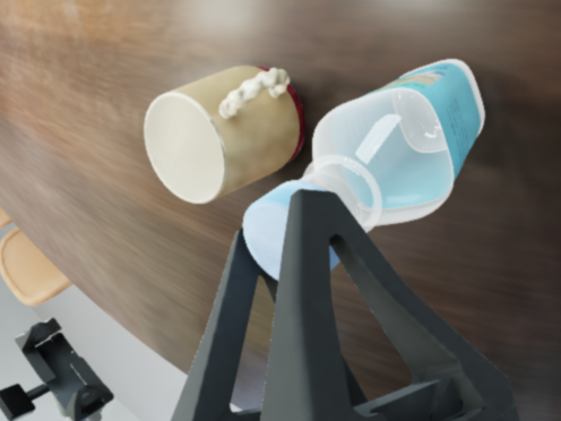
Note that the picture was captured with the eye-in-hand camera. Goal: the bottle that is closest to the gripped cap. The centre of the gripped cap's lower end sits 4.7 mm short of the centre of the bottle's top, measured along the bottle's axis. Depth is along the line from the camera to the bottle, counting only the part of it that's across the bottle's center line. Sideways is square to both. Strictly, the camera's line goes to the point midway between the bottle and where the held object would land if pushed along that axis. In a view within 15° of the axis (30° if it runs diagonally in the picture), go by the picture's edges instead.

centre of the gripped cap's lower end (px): (310, 222)
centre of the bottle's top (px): (316, 217)
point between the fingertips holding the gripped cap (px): (282, 211)
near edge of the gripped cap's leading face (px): (337, 199)
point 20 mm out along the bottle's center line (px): (280, 246)
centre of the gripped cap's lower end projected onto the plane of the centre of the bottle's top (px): (317, 216)
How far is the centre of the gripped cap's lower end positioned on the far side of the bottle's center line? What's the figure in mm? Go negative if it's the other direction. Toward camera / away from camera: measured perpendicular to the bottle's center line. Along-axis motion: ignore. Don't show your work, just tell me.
-0.8
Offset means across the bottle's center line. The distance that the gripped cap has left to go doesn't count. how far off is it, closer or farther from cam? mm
closer, 0.8 mm
